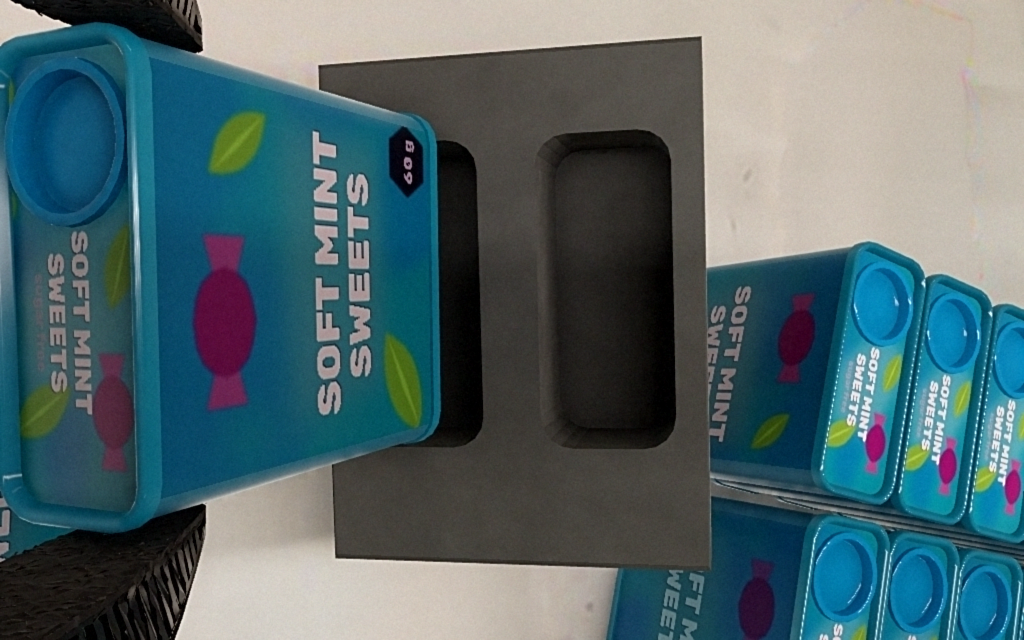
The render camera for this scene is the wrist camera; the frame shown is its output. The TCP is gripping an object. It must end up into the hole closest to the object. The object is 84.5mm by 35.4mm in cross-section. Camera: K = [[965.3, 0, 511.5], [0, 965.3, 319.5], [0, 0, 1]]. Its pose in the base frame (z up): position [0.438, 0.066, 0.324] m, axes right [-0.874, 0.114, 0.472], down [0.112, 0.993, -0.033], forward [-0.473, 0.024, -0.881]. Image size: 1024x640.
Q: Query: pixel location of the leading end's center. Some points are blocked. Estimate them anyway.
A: (379, 279)
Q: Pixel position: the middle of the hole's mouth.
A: (416, 295)
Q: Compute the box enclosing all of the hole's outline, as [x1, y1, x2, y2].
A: [349, 138, 484, 447]
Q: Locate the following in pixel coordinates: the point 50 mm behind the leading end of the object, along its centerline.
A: (253, 280)
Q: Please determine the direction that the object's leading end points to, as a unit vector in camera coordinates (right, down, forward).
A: [0.42, -0.04, 0.91]
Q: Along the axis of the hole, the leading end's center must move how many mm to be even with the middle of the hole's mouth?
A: 20.1 mm
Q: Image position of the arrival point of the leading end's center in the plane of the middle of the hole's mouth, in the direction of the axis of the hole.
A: (403, 279)
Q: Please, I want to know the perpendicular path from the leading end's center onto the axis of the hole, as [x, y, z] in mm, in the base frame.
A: [-2.5, 5.1, 2.1]
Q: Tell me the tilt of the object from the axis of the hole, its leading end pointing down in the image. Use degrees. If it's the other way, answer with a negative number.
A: 1
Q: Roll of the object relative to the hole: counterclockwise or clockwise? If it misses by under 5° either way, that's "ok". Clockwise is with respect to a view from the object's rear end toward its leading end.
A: ok
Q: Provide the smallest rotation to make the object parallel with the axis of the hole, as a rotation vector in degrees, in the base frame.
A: [-1, -13, 1]
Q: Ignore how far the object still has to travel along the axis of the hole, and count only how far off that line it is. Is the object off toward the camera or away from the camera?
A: away from the camera
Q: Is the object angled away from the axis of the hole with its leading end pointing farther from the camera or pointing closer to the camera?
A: Closer
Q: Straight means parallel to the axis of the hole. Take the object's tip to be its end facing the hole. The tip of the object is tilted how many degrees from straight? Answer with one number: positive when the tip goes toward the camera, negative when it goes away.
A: +13°
